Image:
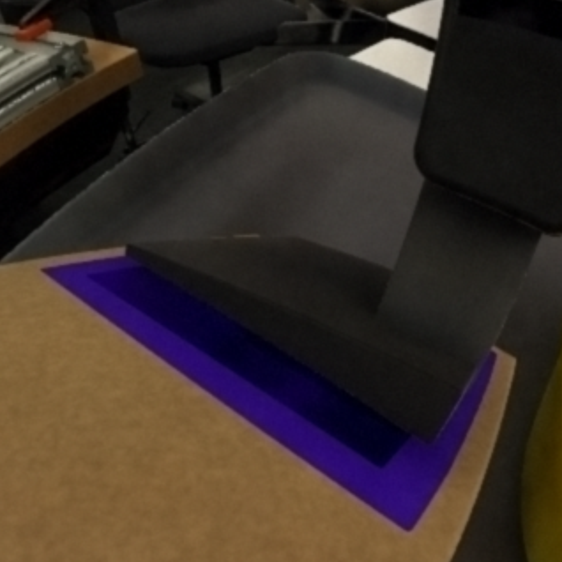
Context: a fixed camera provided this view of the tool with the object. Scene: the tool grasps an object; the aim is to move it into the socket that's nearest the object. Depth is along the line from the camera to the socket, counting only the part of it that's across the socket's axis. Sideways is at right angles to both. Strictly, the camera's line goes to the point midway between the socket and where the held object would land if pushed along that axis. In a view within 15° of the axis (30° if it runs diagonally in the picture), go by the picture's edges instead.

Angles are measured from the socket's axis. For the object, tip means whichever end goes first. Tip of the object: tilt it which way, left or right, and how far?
2° to the right
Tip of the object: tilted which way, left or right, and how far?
2° to the left
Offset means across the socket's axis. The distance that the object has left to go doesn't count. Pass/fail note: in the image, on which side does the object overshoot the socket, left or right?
Right
